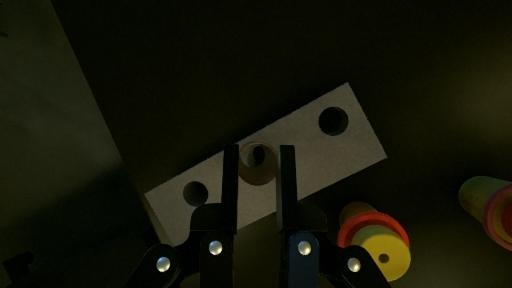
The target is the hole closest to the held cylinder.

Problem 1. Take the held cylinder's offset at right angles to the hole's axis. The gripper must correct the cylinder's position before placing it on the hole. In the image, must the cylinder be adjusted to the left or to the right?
To the right
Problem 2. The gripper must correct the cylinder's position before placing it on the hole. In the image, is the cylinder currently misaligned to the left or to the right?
To the left
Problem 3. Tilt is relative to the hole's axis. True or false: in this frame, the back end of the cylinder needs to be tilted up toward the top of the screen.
False
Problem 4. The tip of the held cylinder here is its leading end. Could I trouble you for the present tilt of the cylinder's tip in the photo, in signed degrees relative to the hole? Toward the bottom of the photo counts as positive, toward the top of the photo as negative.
+6.5°
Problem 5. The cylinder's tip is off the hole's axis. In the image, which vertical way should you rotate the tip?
Up
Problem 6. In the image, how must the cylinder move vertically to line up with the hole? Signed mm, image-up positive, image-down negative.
-5.5 mm
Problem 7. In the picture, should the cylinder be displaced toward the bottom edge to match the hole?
Yes
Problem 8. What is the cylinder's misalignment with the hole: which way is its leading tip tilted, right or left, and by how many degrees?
Left, 10.5 degrees
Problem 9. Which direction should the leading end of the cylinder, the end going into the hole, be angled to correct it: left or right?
right
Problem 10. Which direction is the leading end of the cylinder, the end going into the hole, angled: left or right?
left
